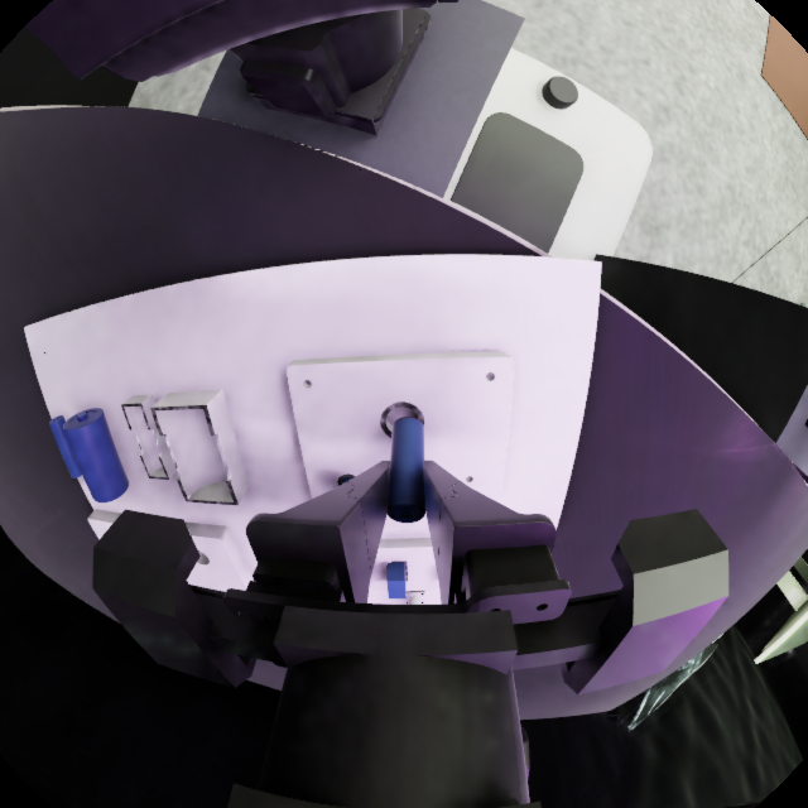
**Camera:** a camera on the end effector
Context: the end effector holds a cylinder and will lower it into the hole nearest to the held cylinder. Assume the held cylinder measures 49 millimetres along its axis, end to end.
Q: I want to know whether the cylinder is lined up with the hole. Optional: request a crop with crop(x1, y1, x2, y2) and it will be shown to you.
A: crop(340, 390, 500, 550)
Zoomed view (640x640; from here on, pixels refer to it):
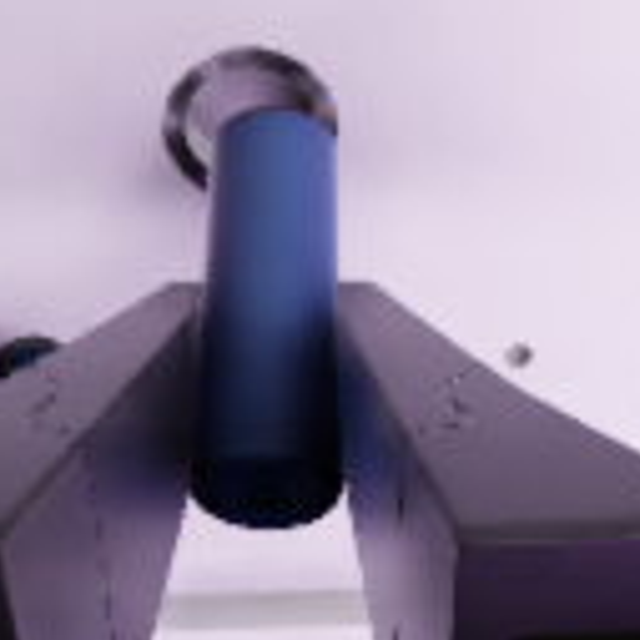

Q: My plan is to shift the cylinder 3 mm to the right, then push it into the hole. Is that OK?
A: No. That move goes the wrong way. Swing the cylinder's tail end 18° nearer to the camera, pivoting on its leading end. Move the cylinder 3 mm to the left. Then push it straight in.
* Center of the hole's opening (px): (249, 127)
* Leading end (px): (274, 147)
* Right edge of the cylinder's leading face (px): (337, 148)
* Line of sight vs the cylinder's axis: 47°
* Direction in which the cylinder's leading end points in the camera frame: [0.03, -0.69, 0.72]
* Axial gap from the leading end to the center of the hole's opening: 6 mm
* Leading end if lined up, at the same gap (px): (249, 149)
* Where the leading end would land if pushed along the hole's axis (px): (274, 125)
